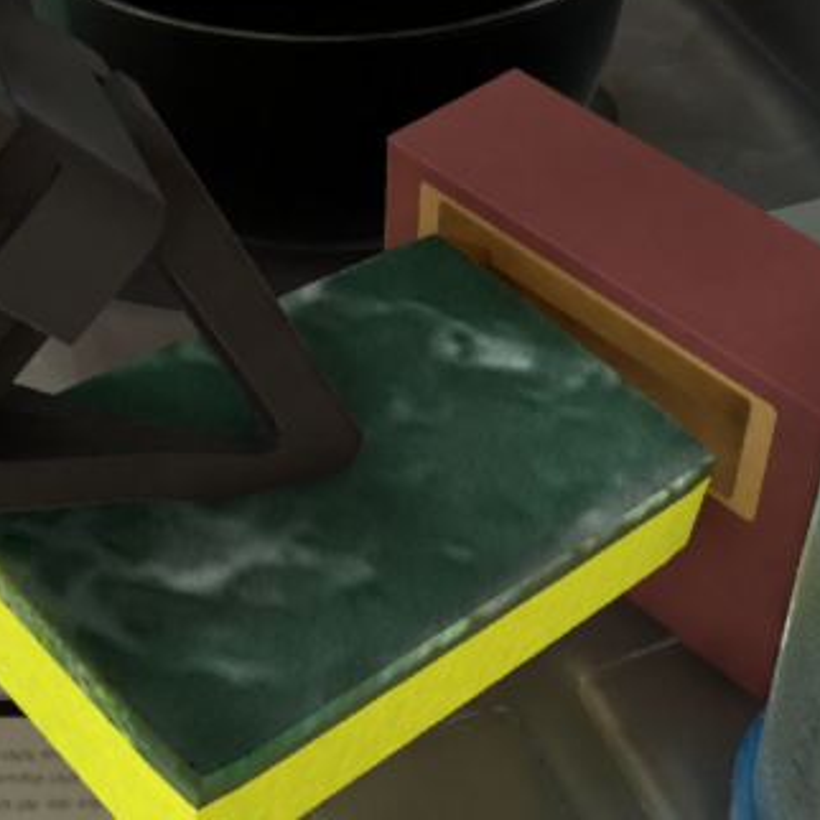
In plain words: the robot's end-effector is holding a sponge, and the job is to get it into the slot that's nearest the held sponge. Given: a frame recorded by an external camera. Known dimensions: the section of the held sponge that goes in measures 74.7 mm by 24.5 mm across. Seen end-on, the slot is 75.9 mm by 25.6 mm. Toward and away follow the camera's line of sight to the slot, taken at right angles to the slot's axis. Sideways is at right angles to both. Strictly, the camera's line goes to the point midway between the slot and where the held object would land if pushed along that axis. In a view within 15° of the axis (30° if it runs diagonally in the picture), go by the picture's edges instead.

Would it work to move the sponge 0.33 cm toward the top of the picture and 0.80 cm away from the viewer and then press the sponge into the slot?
No. That move goes the wrong way. Tilt the sponge's tail end 5.3° toward the bottom of the picture and 4.6° away from the viewer, pivoting on its leading end. Roll it 3.9° anticlockwise, as seen from its tail end. Shift the sponge 0.33 cm toward the top of the picture and 0.80 cm toward the viewer. Then guide it straight in.
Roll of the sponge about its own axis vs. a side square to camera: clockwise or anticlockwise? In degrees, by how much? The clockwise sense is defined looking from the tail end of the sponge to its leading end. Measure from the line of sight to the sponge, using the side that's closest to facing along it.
33.1° anticlockwise
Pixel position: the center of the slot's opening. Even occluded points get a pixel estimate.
(580,345)
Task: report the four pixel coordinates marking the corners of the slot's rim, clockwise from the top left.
(439,198), (752,400), (731,502), (434,298)
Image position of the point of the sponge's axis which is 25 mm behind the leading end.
(466,433)
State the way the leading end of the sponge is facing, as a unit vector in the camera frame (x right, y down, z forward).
[0.68, -0.30, 0.67]
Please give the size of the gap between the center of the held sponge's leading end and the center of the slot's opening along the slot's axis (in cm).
0.28
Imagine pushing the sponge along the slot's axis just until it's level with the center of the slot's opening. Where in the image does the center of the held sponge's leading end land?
(570,374)
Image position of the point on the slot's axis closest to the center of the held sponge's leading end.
(570,352)
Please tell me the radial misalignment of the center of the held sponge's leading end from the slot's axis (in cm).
0.87
